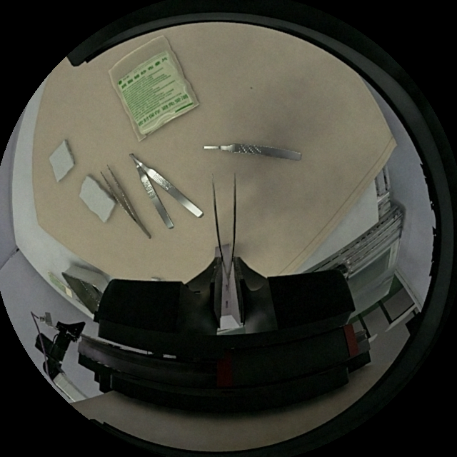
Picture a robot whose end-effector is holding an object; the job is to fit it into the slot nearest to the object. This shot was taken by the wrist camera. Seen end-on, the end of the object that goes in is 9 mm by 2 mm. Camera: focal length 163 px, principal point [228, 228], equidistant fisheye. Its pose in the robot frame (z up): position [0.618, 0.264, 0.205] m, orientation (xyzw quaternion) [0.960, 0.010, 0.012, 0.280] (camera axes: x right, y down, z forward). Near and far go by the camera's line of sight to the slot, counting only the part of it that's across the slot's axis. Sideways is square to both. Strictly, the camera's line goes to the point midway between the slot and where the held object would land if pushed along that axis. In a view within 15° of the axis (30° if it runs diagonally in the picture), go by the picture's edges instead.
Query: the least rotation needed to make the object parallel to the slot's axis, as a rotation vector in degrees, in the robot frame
[-9, -3, 16]
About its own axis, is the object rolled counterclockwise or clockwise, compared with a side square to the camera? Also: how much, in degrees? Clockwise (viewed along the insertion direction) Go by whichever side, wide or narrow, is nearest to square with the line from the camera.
Unclear from this view: probably between 28° clockwise and 14° counterclockwise. I'd look again from closer, or from another side.
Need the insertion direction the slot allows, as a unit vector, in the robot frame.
[0.32, -0.95, 0.00]
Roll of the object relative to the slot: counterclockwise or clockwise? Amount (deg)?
Can't tell exactly from this view: somewhere between 23° clockwise and 18° counterclockwise. I'd look again from closer, or from another side.
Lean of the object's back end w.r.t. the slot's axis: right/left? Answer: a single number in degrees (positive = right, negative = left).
11
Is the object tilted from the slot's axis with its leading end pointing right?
no
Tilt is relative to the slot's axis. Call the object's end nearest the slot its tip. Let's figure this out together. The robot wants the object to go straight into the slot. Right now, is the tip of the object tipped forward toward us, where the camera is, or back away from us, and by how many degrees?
Back away from us, 15 degrees.
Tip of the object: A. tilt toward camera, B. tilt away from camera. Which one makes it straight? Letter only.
A
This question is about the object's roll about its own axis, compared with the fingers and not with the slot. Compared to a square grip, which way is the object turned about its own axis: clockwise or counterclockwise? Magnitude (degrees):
Hard to tell from this view: probably between 33° clockwise and 8° counterclockwise. I'd look again from closer, or from another side.
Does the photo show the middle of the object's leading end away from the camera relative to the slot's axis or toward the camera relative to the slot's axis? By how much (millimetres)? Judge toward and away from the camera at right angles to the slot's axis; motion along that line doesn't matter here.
7.4 mm toward
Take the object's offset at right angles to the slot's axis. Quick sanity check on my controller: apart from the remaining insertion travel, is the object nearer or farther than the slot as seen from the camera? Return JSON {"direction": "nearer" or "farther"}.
{"direction": "nearer"}
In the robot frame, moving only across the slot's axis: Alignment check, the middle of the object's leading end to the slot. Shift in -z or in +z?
-z
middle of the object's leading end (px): [228, 291]
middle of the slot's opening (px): [226, 287]
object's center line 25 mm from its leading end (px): [228, 280]
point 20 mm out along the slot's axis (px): [221, 277]
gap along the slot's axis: 1.4 mm
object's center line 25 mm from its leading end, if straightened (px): [221, 278]
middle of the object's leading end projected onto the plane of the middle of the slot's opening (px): [229, 291]
